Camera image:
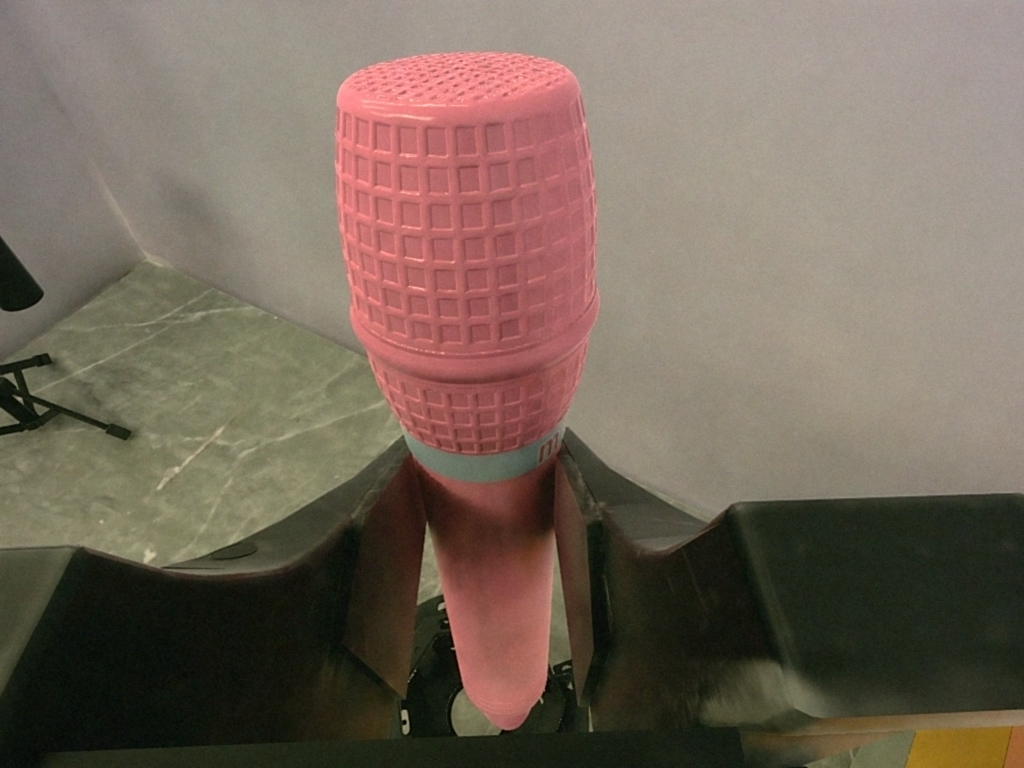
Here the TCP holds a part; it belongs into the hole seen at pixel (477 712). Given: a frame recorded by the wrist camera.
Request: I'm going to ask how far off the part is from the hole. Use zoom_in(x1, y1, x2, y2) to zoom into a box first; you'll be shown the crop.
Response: zoom_in(380, 558, 590, 768)
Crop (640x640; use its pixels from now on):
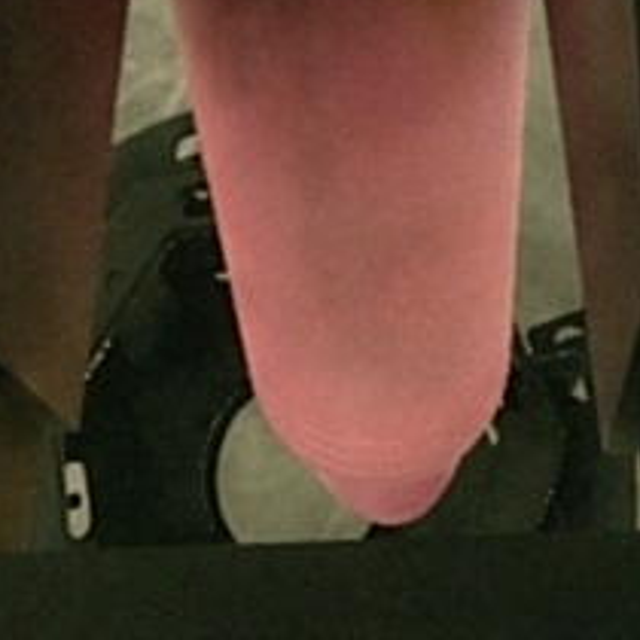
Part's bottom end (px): (388, 460)
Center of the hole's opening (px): (296, 470)
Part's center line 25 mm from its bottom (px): (382, 383)
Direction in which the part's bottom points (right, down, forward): [0.02, 0.76, 0.64]
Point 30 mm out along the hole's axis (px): (286, 444)
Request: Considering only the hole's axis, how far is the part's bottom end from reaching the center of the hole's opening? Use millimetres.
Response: Unclear from nearly end-on: about 34 to 68 mm. A side view would settle it.
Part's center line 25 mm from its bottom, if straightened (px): (386, 433)
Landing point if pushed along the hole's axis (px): (392, 504)
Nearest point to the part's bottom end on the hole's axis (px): (276, 421)
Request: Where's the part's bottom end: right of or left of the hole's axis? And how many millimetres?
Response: Right, 15.6 mm
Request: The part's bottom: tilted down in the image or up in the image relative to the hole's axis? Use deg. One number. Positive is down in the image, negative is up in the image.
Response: 13
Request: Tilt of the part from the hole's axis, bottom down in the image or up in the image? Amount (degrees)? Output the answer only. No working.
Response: Down, 13°
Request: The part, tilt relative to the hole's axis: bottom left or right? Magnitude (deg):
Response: Right, 1°
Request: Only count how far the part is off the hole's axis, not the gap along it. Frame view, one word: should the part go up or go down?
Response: up
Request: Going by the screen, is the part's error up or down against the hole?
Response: The error is down on the screen.
